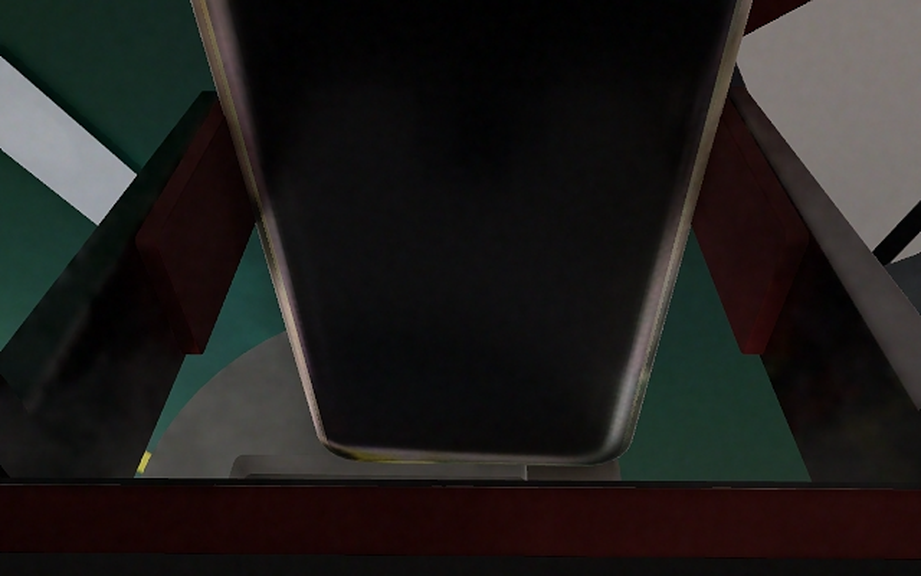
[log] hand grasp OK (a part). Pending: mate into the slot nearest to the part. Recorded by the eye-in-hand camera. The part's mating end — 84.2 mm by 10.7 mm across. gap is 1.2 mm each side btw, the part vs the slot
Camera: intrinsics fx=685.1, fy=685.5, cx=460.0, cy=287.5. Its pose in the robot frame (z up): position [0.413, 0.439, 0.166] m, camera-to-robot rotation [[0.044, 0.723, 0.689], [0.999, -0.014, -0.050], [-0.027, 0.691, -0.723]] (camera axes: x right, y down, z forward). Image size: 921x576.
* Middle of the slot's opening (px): (376, 475)
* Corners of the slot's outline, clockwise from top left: (236, 454), (526, 457), (527, 498), (223, 494)
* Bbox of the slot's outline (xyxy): [223, 454, 527, 498]
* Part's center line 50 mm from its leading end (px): (472, 333)
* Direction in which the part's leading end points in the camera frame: [0.02, 0.72, 0.70]
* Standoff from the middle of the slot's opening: 6.4 mm
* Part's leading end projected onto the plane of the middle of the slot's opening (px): (474, 463)

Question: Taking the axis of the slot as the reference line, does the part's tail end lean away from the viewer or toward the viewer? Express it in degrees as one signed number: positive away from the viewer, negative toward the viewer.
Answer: -1

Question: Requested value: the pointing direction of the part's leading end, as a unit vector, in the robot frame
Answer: [1.00, -0.02, -0.01]

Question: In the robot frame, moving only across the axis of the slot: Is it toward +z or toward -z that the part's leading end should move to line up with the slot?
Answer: +z

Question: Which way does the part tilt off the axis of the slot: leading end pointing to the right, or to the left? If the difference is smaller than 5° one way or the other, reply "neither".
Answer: neither

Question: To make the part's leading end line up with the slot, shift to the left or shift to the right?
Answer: Left

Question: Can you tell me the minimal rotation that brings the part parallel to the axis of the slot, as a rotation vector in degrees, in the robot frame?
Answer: [0, 0, 1]

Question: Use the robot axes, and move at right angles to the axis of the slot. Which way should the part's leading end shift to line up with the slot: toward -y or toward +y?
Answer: -y

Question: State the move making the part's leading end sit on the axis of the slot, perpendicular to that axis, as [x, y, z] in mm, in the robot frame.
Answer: [0.0, -28.3, 3.9]
